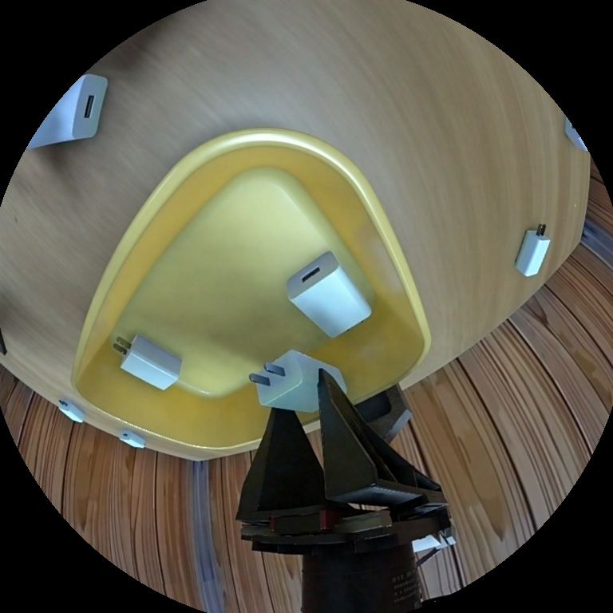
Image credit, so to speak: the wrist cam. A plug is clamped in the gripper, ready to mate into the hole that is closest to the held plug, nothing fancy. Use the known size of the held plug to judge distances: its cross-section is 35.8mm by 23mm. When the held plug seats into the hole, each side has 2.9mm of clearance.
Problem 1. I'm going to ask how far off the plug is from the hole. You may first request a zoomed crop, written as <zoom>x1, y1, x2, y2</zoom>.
<zoom>210, 280, 430, 500</zoom>
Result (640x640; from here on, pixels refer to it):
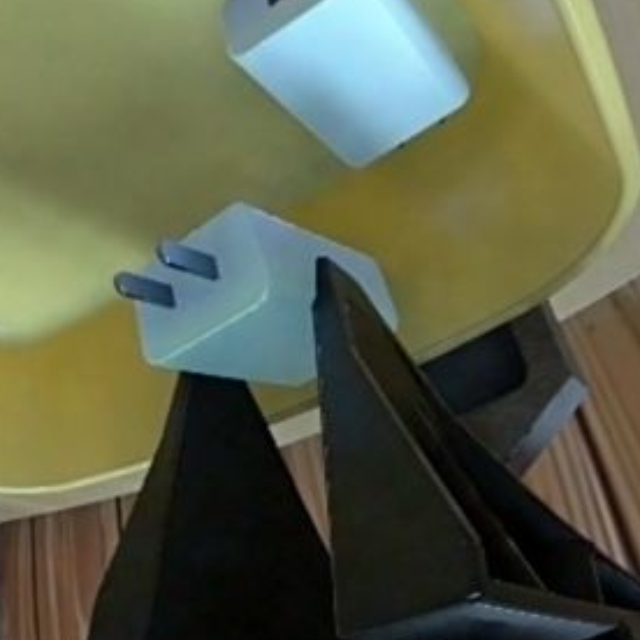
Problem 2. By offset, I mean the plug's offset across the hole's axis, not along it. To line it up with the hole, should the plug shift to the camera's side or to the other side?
the camera's side
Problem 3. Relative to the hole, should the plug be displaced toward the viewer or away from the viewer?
Toward the viewer
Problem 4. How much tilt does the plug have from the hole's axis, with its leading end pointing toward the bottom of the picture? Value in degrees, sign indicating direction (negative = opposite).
-8
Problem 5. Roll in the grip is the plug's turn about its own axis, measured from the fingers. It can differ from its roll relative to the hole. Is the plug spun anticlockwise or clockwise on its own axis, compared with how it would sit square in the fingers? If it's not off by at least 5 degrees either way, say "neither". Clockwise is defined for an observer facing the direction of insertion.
neither
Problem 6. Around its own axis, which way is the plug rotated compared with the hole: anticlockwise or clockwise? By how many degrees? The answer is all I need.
2 degrees anticlockwise
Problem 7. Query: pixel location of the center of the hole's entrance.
(452, 369)
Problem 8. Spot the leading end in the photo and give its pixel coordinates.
(330, 322)
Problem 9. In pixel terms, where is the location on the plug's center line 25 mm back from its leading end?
(266, 306)
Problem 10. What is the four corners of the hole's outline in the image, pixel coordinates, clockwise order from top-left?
(379, 356), (498, 296), (533, 381), (403, 439)
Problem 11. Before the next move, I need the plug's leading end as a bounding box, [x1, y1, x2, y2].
[266, 249, 404, 391]
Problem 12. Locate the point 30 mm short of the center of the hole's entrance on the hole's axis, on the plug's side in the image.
(410, 347)
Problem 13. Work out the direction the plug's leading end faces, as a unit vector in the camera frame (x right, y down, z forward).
[0.62, 0.42, 0.66]
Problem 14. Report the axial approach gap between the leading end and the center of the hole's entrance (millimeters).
44.9
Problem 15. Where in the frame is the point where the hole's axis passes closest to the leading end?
(384, 333)
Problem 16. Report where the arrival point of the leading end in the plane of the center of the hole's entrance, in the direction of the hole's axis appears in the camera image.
(405, 360)
